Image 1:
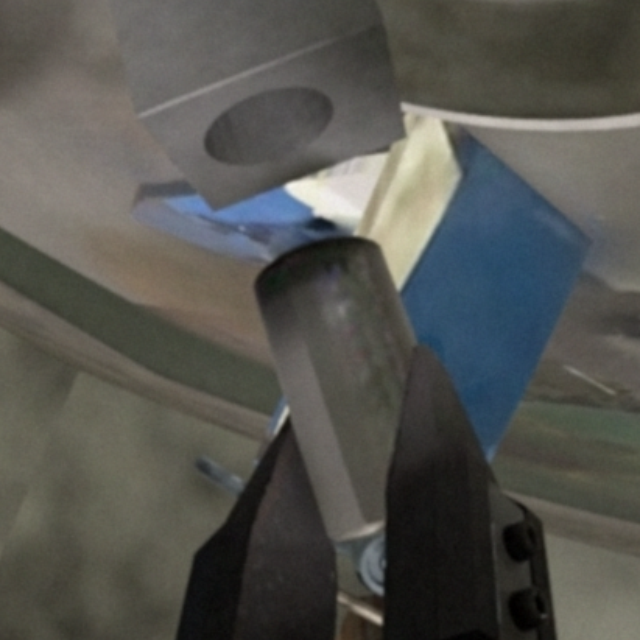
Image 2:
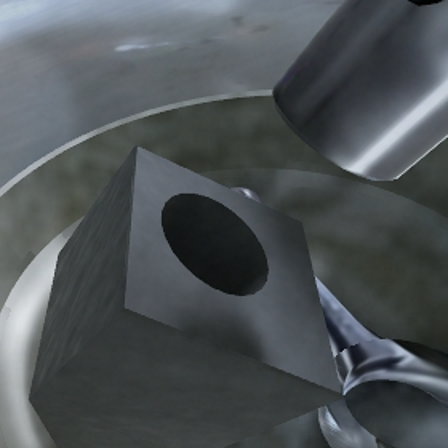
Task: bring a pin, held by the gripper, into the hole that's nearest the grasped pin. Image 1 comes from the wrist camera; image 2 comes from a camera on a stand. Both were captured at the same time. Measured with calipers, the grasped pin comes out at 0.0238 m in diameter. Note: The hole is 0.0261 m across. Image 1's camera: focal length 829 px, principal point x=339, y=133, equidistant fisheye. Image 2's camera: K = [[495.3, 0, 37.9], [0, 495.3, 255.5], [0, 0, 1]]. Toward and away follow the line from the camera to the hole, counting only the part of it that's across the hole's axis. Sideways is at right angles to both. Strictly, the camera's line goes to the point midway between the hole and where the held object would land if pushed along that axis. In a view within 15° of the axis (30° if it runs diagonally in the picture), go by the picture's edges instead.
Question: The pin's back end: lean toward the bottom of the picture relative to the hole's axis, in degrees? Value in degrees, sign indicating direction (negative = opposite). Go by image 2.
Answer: -3.1

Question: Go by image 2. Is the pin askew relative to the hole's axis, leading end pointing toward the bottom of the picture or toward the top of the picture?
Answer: Down

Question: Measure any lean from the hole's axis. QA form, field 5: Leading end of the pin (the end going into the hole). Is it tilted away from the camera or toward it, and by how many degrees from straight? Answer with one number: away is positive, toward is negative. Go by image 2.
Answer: -3.1°

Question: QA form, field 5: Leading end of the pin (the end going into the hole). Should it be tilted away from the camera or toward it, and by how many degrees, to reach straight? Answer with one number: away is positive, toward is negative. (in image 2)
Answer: 3.1°

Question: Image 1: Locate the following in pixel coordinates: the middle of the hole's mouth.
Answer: x=269, y=128

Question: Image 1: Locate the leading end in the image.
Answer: x=316, y=267

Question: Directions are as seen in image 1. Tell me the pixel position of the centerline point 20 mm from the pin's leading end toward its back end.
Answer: x=351, y=369

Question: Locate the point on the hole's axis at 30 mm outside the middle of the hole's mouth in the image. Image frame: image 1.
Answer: x=318, y=266

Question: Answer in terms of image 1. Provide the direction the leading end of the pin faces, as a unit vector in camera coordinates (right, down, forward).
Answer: [-0.30, -0.79, 0.54]

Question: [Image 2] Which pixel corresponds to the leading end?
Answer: x=330, y=133

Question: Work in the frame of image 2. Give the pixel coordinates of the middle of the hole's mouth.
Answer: x=215, y=241

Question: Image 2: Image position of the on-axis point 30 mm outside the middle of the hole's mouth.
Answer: x=331, y=135

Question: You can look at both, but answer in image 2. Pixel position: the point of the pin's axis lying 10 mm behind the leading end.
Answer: x=382, y=80

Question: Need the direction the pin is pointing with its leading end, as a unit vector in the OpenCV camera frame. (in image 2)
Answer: [-0.36, 0.61, 0.70]

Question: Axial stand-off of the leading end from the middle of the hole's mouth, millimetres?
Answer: 30.1 mm

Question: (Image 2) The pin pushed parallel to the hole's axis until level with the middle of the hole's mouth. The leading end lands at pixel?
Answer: x=214, y=239

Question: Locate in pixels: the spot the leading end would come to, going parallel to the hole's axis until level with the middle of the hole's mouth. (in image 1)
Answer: x=267, y=128
